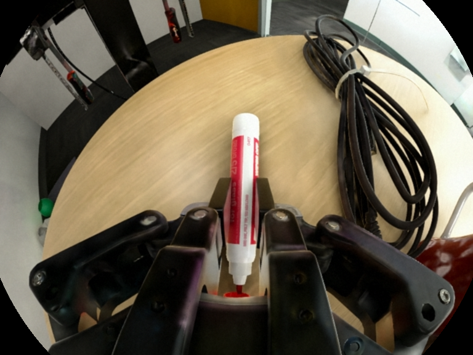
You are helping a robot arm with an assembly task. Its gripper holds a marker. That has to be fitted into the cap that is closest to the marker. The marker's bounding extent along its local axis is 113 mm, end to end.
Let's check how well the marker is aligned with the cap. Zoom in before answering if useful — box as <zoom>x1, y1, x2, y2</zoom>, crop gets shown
<zoom>180, 230, 280, 330</zoom>
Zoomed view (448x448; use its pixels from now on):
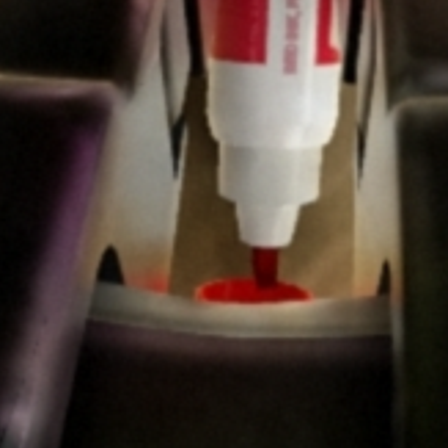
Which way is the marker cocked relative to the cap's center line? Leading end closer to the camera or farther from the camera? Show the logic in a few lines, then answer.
If it were straight, the marker would be seen about 72° from end-on
It's seen about 69° from end-on
Its tail end leans 72 - 69 = 3° closer to the camera, so its leading end points farther from the camera
Final answer: farther
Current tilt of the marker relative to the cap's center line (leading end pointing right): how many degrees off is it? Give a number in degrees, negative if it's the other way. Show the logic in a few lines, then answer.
Leading end at [264, 286]
30 mm back along its center line: [275, 68]
If it were straight, that would be at [273, 67]
The difference has a component of 2.5 px right
At about 7.74 px/mm, that's 2.5 / 7.74 = 0.3 mm
Its tail end leans asin(0.3 / 30) = 1° that way, so its leading end points left
Final answer: -1
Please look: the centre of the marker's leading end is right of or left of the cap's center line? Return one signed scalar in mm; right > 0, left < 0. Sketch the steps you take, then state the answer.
Leading end at [264, 286], cap at [254, 295]
Gap along the axis ≈ 1.4 mm
Pushed straight in, it lands at [264, 295]
Its miss has a component of 9.7 px right
Scale that way ≈ 7.69 px/mm
Offset = 9.7 / 7.69 = 1.3 mm
Final answer: 1.3
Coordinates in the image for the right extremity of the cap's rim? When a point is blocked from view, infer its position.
[308, 297]
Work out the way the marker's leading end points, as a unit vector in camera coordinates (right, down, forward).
[-0.05, 0.96, -0.29]
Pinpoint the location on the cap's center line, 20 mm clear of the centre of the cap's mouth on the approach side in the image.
[260, 152]
